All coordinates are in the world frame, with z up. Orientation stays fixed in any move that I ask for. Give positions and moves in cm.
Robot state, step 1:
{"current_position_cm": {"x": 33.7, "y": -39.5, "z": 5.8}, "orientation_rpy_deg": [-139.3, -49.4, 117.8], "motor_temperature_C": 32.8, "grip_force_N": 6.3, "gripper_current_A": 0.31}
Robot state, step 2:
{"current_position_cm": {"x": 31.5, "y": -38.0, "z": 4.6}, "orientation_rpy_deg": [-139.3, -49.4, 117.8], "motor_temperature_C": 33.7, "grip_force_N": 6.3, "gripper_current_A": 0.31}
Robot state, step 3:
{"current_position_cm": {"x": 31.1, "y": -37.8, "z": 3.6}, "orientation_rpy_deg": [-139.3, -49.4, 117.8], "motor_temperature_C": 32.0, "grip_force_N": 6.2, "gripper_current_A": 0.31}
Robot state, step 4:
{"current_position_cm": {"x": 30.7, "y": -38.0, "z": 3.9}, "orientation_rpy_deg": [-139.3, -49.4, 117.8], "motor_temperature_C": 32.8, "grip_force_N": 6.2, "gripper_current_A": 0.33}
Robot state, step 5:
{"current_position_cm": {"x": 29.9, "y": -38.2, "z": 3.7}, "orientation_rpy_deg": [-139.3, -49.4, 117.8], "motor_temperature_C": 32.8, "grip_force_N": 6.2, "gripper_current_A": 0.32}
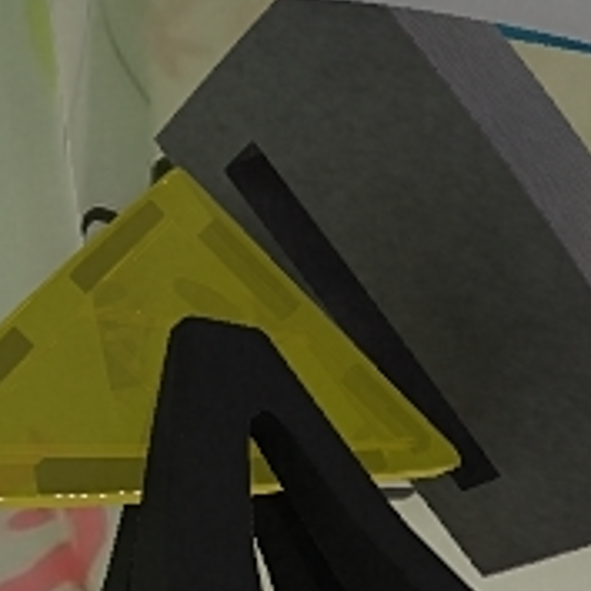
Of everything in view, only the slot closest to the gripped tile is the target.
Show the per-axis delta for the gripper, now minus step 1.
{"x": -3.8, "y": 1.3, "z": -2.1}

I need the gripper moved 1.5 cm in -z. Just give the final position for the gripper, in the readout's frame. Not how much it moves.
{"x": 29.9, "y": -38.2, "z": 2.2}
